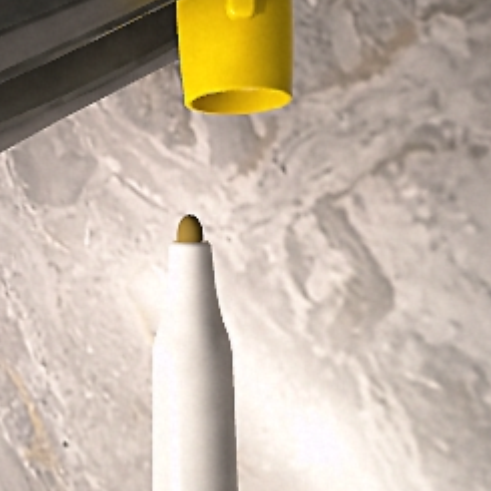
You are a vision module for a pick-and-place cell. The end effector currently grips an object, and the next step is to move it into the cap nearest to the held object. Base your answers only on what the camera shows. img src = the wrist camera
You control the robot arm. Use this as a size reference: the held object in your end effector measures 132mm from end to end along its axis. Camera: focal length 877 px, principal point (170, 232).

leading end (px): (189, 214)
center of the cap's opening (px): (238, 102)
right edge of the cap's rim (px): (286, 100)
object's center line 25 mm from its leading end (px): (194, 465)
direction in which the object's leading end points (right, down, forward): [-0.02, -1.00, -0.10]
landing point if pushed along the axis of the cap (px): (185, 97)
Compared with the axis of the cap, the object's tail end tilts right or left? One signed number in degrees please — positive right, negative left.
-1
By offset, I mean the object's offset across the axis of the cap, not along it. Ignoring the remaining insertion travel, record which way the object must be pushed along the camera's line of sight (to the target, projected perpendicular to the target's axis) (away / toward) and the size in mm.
Away, 3.1 mm
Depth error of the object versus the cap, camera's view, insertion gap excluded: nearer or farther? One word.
nearer
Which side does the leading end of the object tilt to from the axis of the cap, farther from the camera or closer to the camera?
closer
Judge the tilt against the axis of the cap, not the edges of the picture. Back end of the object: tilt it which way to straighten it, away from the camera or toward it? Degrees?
Toward the camera, 11°
